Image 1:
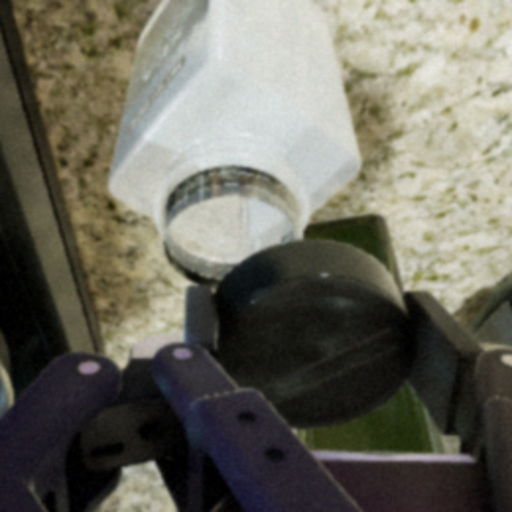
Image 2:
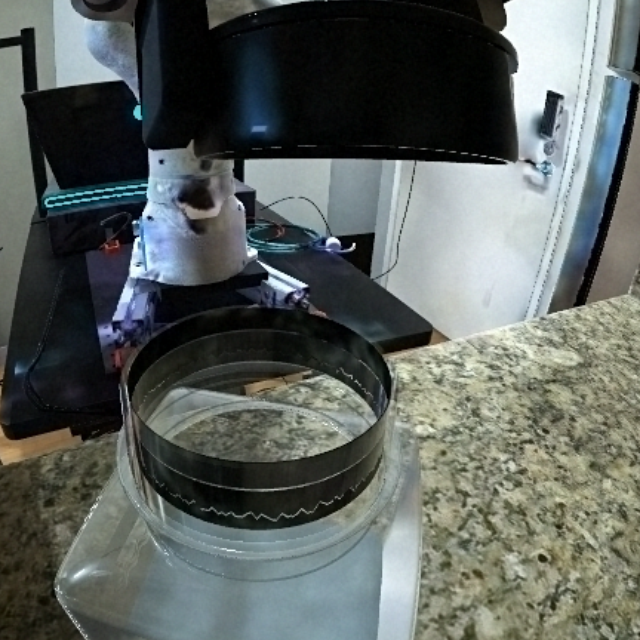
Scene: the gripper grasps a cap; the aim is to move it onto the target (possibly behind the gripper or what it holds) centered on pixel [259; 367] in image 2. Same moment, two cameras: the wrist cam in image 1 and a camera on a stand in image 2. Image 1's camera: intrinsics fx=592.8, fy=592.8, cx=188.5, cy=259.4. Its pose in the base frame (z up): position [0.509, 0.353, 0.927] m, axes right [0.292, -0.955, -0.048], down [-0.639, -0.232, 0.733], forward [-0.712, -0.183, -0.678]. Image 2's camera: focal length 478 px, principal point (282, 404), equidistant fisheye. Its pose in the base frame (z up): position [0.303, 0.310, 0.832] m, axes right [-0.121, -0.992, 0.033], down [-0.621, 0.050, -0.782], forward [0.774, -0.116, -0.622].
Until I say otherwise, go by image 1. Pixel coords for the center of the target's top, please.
(230, 247)
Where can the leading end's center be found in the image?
(302, 316)
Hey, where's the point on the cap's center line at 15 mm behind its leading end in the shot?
(309, 353)
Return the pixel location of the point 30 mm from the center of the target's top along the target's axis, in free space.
(230, 317)
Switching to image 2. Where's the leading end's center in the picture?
(356, 154)
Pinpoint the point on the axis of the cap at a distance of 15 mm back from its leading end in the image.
(354, 72)
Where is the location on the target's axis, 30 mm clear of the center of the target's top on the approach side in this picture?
(261, 194)
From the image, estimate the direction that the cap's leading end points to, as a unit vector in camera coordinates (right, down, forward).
[0.03, 0.89, 0.46]
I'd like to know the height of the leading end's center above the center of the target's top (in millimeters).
34.5 mm
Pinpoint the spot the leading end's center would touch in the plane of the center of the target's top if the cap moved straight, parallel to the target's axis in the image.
(339, 326)
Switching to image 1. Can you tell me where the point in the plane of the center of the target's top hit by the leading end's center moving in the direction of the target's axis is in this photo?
(293, 232)
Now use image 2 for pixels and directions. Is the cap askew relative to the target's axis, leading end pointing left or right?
right
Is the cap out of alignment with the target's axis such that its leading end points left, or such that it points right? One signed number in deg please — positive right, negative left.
+4.3
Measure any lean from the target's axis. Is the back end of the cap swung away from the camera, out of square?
Yes
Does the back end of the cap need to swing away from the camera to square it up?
No
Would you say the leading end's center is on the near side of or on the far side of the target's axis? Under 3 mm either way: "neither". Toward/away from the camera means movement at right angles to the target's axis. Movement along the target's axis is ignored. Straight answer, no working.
far side
